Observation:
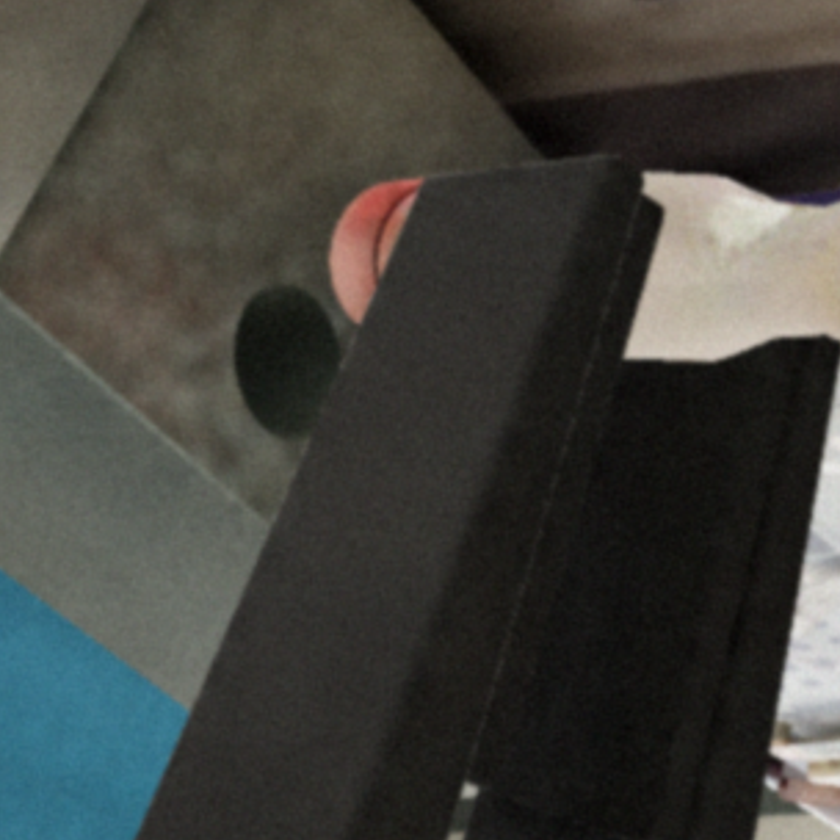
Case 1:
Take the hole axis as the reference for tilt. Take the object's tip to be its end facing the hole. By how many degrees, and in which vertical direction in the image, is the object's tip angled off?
9° up
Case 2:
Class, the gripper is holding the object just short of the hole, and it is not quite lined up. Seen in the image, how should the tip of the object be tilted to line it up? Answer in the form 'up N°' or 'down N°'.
down 9°
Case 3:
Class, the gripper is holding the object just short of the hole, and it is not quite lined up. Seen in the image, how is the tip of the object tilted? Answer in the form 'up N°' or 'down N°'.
up 9°
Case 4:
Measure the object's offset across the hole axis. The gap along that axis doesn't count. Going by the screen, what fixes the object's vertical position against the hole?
Bring it lower
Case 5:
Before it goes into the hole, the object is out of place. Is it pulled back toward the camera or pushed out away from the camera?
Pulled back
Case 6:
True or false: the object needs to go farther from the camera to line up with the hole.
True
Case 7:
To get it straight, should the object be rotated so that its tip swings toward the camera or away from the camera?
Toward the camera
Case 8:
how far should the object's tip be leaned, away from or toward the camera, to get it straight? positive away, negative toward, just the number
-20°
